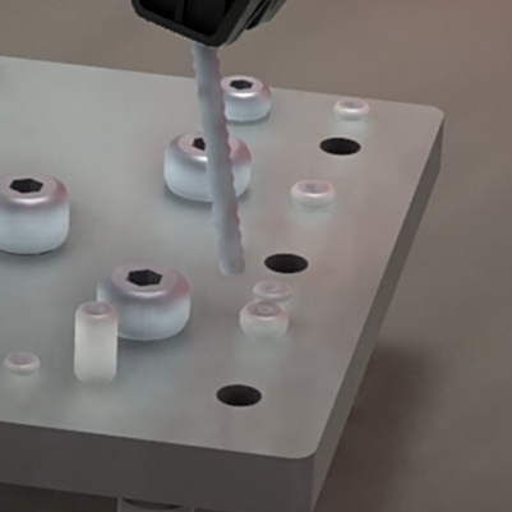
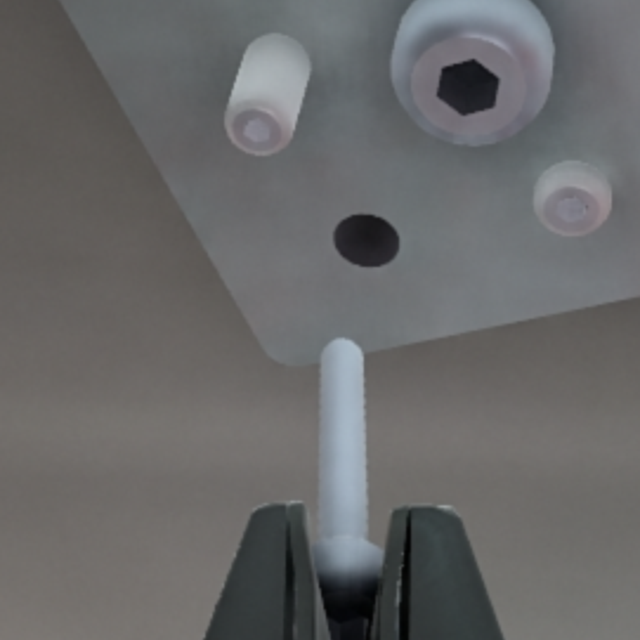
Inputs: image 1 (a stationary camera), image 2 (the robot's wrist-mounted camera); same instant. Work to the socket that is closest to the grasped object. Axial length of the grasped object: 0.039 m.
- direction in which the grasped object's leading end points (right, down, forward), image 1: [0.12, 0.98, 0.14]
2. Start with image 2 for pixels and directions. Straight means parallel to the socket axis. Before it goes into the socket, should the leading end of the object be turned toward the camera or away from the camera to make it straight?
toward
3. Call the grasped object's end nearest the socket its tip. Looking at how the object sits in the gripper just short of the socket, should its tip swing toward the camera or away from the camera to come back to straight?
Its tip should swing 18° toward the camera.
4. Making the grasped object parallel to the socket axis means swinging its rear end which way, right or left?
left
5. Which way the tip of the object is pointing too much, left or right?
It points too much to the left.
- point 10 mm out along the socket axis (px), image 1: (242, 327)
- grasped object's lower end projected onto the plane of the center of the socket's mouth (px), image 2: (370, 223)
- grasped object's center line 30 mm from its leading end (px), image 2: (342, 548)
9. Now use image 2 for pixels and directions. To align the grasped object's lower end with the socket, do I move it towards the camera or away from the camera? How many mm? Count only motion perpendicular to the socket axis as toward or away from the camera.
away, 2.0 mm
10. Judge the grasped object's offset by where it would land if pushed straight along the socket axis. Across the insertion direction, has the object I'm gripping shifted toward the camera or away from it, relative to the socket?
It has shifted toward the camera.
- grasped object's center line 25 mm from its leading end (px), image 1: (208, 82)
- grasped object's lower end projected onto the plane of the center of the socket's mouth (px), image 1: (227, 390)
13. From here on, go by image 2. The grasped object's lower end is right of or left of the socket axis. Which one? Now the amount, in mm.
0.0 mm
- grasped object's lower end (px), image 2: (341, 354)
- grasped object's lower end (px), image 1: (233, 272)
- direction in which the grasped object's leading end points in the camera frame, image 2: [-0.04, -0.50, 0.86]
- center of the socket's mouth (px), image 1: (239, 395)
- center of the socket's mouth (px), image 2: (366, 241)
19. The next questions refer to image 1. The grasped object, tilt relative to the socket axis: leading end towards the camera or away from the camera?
towards
